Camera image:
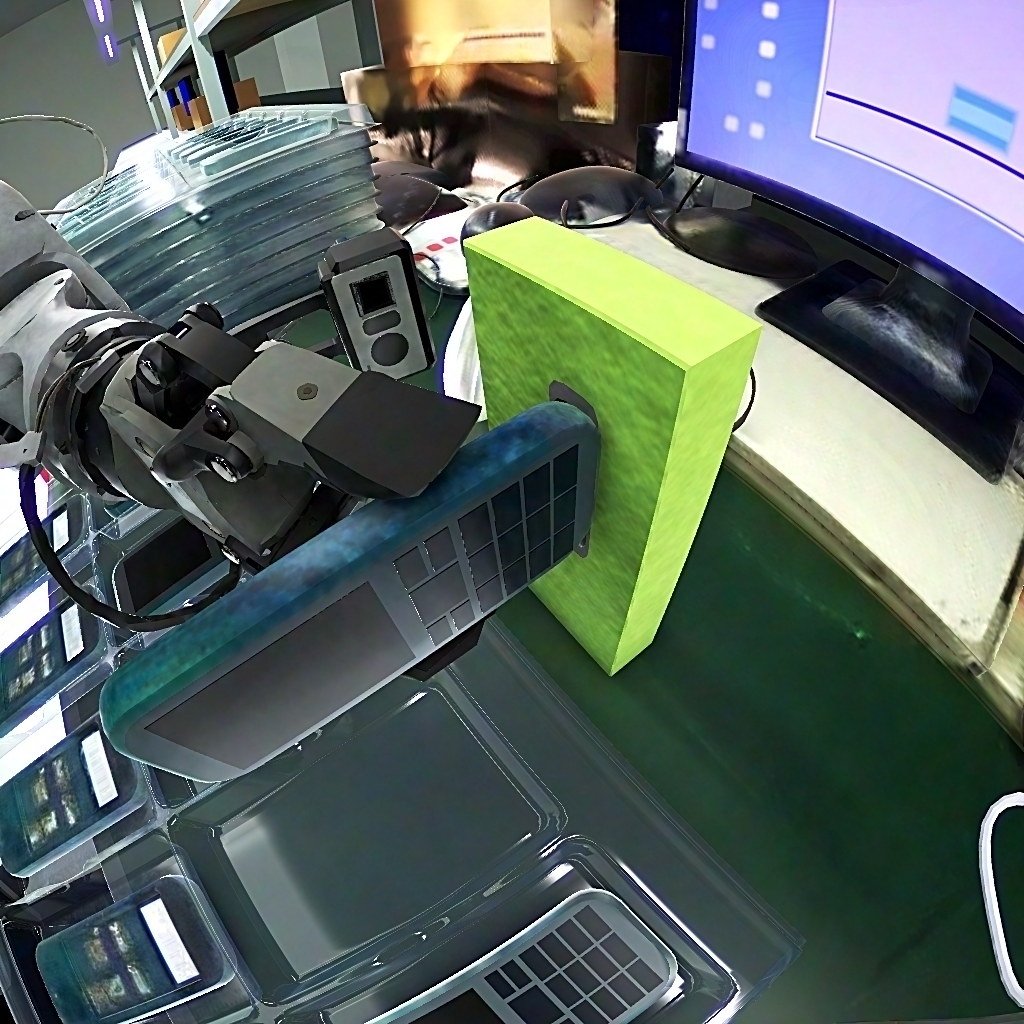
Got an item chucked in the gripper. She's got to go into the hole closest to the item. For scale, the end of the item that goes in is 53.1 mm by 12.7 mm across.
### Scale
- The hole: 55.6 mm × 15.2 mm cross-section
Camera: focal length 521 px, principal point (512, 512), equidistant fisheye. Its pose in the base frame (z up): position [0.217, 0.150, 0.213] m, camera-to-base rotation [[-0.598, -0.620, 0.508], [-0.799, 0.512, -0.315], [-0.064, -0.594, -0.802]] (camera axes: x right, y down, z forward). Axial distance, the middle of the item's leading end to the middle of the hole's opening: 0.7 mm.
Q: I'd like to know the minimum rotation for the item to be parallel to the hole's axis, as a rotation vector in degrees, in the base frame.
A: [0, 0, 0]
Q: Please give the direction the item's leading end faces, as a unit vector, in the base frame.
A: [0.01, -1.00, 0.00]
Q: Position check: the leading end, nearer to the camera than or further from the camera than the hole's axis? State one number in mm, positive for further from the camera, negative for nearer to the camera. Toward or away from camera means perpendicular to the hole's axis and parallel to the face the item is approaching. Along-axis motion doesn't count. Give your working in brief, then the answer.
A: Leading end at (586, 469), hole at (571, 481)
Gap along the axis ≈ 0.7 mm
Pushed straight in, it lands at (588, 468)
Its miss has a component of 21.9 px nearer to the camera
Scale that way ≈ 1.68 px/mm
Offset = 21.9 / 1.68 = 13.0 mm
Final answer: -13.0
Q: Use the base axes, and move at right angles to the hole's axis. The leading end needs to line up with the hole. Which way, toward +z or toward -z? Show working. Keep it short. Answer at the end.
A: Move toward the bottom of the picture ≈ 0.4 mm, along [-0.85, 0.00, -0.52]
Move further from the camera ≈ 13.0 mm, along [0.52, 0.00, -0.85]
z: 0.4 × -0.52 + 13.0 × -0.85 = -11.3 mm
Final answer: -z
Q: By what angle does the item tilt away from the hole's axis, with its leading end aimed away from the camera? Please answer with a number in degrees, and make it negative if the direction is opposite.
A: 0
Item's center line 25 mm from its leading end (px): (509, 520)
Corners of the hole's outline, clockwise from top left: (552, 391), (594, 423), (584, 552), (554, 522)
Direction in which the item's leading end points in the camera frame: [0.79, -0.52, 0.32]
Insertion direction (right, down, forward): [0.80, -0.51, 0.32]
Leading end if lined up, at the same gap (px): (569, 482)
